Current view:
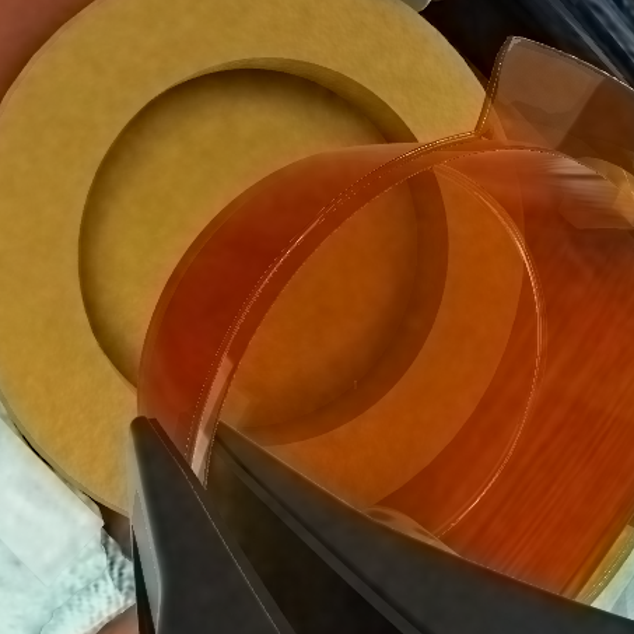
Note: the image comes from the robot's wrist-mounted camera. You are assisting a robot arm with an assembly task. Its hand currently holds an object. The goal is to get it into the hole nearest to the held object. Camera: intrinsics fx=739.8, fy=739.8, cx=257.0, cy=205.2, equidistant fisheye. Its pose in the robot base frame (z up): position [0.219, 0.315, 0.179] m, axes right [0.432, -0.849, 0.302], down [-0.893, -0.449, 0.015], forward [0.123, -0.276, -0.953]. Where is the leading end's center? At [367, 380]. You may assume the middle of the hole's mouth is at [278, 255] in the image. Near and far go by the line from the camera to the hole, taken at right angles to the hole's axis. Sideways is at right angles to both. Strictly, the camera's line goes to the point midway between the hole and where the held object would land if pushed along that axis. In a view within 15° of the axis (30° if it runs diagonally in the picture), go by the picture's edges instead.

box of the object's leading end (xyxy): [135, 145, 541, 582]
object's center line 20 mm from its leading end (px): [430, 417]
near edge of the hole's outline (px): [93, 177]
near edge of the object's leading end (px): [154, 305]
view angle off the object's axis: 35 degrees
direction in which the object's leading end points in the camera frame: [-0.35, -0.08, 0.93]
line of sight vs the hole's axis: 20 degrees
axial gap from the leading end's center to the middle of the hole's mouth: 38.6 mm
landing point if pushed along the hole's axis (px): [292, 341]
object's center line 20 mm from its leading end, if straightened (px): [424, 410]
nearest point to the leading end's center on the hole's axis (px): [352, 273]
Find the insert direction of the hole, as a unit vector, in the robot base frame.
[0.00, 0.00, -1.00]
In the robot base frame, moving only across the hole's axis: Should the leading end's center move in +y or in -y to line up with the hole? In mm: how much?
11.7 mm +y
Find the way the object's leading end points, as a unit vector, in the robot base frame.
[0.03, 0.08, -1.00]
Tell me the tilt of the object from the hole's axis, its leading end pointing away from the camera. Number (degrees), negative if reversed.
-4
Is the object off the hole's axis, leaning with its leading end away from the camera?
no
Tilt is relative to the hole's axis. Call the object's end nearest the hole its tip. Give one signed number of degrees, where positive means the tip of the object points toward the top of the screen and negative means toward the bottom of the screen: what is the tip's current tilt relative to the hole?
2
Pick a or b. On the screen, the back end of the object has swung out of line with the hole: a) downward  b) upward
a
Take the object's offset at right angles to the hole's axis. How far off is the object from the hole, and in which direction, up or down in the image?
16.7 mm down
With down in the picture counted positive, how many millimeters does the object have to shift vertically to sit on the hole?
-16.7 mm
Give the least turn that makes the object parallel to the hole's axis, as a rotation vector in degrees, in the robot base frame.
[-5, 2, 0]
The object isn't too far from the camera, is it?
Yes, it is.
